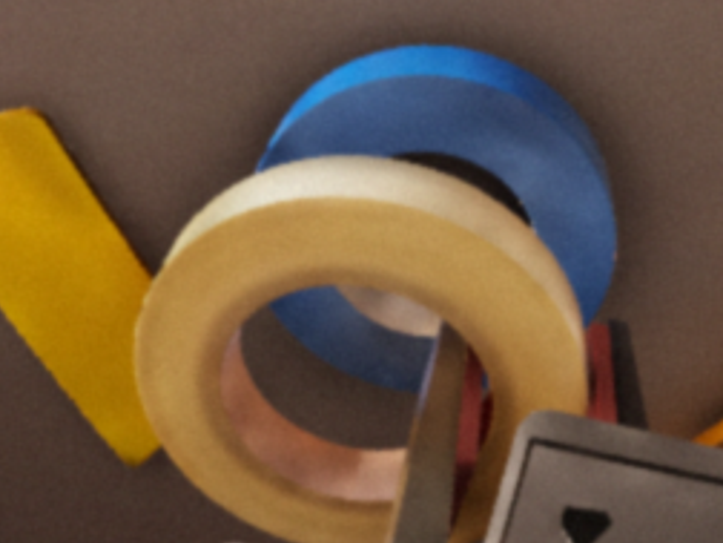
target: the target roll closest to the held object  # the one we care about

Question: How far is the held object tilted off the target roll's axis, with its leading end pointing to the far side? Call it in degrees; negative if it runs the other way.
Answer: 1
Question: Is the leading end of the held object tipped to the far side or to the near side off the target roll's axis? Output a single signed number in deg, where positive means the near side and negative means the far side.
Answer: -1
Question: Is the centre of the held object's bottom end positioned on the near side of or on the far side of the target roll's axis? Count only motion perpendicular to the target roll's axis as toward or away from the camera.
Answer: Far side
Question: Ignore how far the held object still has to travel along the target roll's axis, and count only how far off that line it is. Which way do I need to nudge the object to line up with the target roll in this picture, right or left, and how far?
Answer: Right, 7 mm
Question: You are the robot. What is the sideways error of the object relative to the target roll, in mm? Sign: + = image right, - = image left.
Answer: -7 mm
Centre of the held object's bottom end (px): (366, 352)
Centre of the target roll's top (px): (428, 249)
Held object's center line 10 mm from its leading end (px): (357, 390)
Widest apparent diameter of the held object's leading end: 431 px
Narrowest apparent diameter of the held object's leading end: 347 px
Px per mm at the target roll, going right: 5.3
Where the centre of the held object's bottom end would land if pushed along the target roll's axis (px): (388, 256)
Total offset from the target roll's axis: 8 mm
